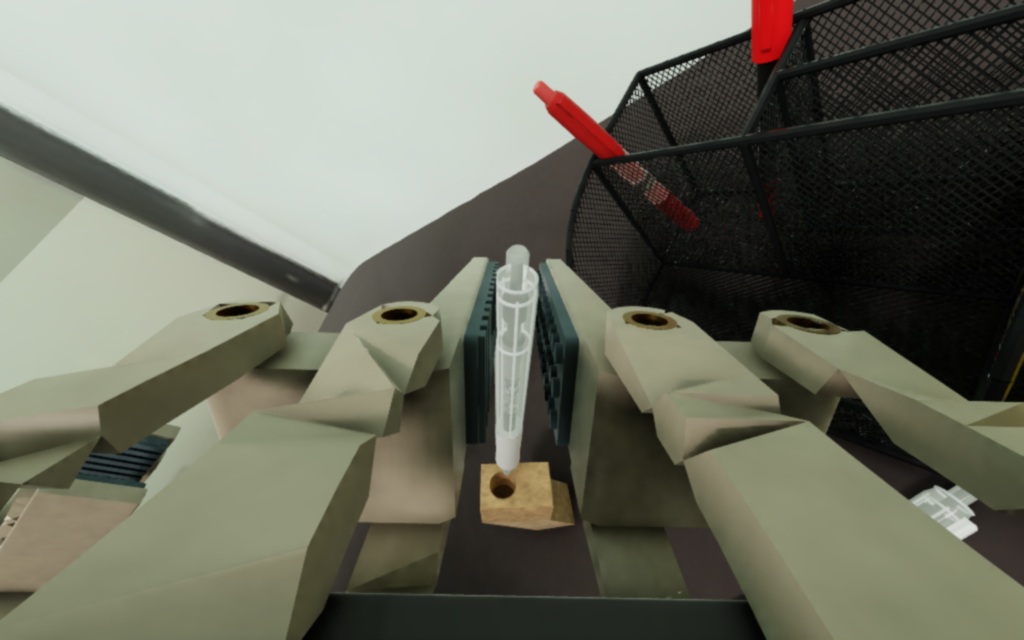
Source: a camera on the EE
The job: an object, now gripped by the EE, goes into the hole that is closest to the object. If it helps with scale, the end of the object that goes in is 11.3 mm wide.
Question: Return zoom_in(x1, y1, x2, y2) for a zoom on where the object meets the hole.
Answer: zoom_in(460, 430, 560, 530)
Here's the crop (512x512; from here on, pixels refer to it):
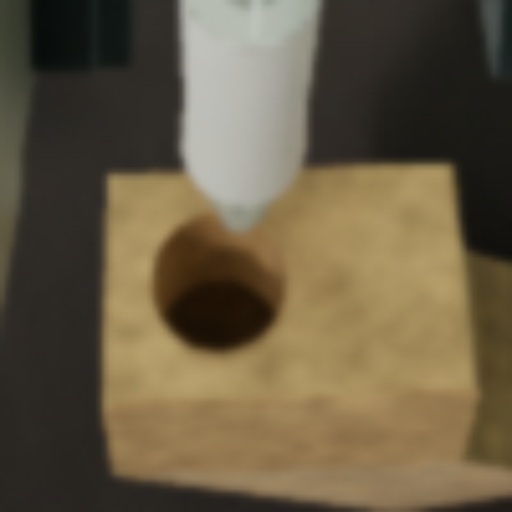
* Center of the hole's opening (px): [219, 280]
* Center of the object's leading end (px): [240, 211]
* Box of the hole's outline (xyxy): [151, 212, 286, 351]
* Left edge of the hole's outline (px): [151, 281]
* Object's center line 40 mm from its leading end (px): [248, 54]
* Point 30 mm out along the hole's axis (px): [216, 151]
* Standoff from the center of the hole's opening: 1.0 mm
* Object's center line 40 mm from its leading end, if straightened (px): [240, 24]
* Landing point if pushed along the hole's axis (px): [240, 215]
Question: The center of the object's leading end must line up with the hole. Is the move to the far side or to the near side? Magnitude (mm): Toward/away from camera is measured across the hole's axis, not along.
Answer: Near side, 6.5 mm
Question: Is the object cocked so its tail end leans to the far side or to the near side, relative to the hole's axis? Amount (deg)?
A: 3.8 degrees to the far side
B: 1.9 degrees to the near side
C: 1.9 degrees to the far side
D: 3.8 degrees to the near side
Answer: D
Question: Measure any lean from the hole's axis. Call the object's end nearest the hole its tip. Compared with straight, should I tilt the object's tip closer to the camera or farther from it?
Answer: Closer to the camera.
